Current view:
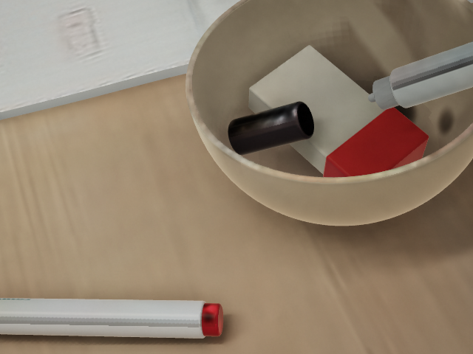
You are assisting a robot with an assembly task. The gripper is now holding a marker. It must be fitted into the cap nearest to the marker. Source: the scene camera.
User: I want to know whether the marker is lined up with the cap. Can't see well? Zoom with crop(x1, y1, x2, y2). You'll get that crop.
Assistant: crop(213, 0, 473, 260)
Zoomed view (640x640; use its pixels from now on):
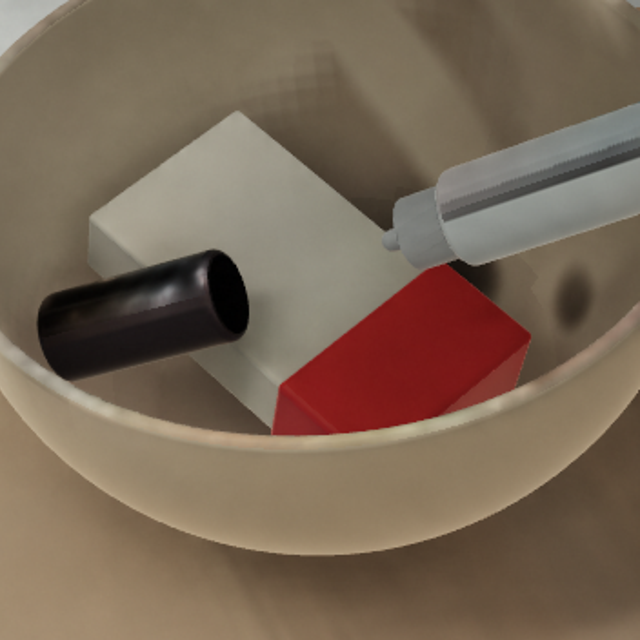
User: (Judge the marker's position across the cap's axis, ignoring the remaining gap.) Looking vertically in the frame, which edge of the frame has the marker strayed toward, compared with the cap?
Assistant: The top edge
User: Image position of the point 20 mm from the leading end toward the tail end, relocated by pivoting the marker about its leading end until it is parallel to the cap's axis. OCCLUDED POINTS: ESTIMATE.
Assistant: (507, 210)
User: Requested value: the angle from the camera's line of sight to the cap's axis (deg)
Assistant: 65.5
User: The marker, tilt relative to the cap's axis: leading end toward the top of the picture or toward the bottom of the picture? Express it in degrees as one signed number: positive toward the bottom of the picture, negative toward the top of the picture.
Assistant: 3.2
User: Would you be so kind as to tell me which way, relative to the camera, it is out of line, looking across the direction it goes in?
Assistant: Away from the camera
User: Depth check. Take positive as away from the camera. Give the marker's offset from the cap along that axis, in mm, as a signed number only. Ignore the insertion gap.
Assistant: +4
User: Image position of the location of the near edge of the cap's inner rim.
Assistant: (212, 298)
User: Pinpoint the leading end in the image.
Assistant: (383, 243)
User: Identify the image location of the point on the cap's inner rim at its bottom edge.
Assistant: (239, 333)
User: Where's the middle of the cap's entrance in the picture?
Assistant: (229, 293)
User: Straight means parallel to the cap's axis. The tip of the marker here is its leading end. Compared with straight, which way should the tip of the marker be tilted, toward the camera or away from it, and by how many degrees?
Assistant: Toward the camera, 6.6°
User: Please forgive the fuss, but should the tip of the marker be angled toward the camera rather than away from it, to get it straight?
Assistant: Yes
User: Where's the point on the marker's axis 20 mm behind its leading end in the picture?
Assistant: (500, 204)
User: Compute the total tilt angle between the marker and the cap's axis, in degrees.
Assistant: 7.3
